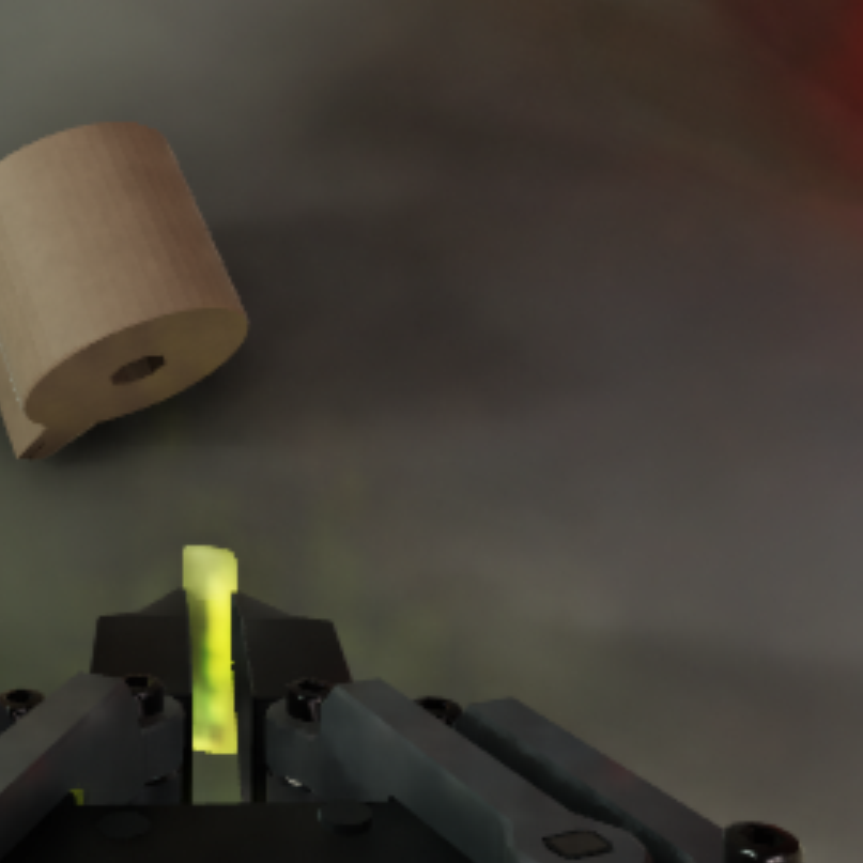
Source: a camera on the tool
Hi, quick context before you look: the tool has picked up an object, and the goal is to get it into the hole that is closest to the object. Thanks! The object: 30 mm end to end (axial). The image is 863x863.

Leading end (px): (208, 545)
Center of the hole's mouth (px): (137, 370)
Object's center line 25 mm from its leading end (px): (209, 717)
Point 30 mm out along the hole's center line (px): (204, 536)
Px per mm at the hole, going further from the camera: 2.0
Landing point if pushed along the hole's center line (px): (135, 364)

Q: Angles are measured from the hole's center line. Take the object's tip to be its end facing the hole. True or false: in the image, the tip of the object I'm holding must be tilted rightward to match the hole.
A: False

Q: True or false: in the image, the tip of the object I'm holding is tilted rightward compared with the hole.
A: True

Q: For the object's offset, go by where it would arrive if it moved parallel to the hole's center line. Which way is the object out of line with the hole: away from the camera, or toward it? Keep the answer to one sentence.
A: It is out of line toward the camera.

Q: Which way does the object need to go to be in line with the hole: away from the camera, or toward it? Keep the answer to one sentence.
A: It needs to go away from the camera.
